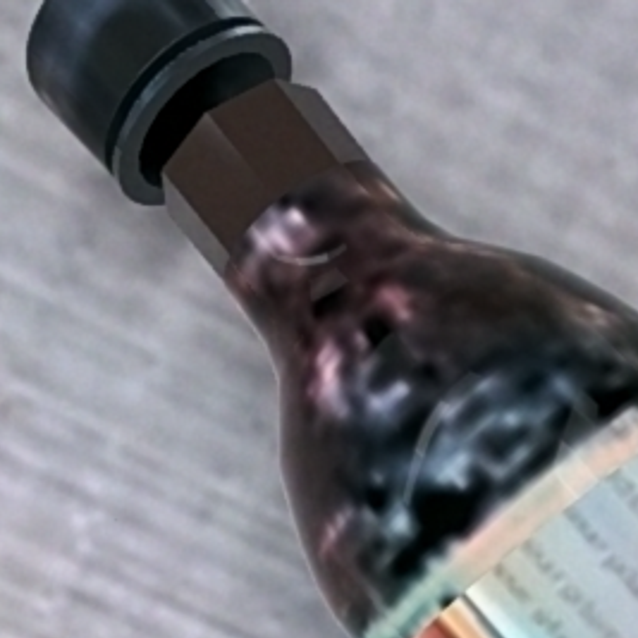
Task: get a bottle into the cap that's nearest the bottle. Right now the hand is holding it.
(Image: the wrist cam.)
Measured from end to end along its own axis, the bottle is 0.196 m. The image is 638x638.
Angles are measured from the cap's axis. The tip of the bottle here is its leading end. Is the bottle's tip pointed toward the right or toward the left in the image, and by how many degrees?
Toward the right, 4°
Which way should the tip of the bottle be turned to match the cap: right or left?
Left
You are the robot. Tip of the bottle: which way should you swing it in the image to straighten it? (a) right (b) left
b
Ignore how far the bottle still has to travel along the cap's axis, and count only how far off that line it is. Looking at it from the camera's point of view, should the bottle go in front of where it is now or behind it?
behind
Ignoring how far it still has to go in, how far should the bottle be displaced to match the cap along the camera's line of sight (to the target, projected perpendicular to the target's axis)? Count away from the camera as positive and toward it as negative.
+14.4 mm
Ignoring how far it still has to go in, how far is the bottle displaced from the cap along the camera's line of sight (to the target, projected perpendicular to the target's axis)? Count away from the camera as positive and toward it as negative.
-14.4 mm
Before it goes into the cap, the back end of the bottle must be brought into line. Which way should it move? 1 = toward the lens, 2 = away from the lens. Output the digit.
2
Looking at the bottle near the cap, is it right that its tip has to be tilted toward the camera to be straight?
Yes
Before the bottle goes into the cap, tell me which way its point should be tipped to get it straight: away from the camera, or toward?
Toward
